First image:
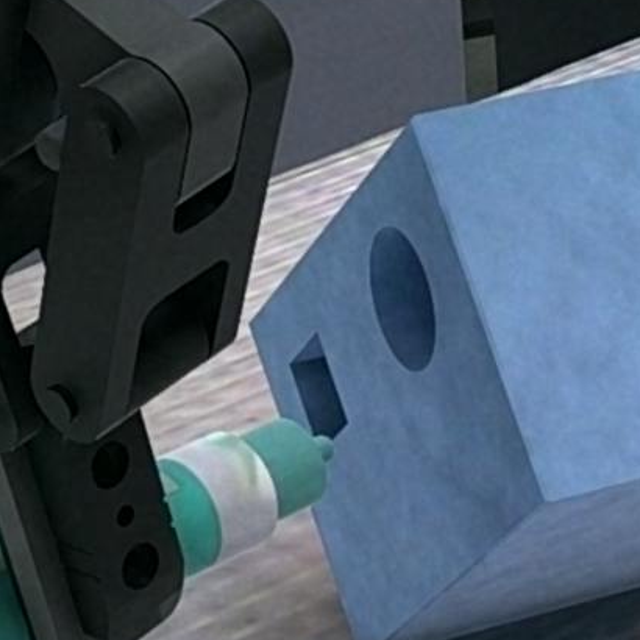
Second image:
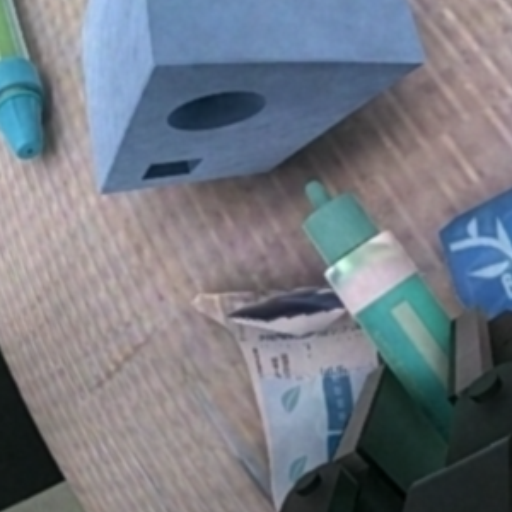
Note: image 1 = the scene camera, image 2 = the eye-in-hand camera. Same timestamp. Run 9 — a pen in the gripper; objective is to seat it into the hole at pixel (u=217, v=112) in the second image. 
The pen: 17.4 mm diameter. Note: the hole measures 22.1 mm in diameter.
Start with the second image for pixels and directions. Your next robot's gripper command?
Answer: Tilt the pen's tail end 18.3° left and 8.4° farther from the camera, pivoting on its leading end. Shift the pen 16.6 mm left and 9.0 mm closer to the camera. Then slide it straight in.
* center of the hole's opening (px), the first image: (402, 299)
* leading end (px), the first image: (330, 445)
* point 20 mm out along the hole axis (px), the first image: (279, 327)
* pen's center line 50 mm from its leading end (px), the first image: (71, 565)
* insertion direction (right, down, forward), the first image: [0.88, -0.22, 0.41]
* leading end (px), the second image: (309, 182)
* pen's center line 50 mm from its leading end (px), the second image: (438, 367)
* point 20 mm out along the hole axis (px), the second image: (236, 202)
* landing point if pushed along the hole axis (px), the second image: (291, 108)
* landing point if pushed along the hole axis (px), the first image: (441, 418)

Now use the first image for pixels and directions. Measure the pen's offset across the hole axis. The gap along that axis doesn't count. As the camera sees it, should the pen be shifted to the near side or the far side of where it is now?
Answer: the far side

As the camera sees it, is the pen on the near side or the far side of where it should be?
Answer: the near side
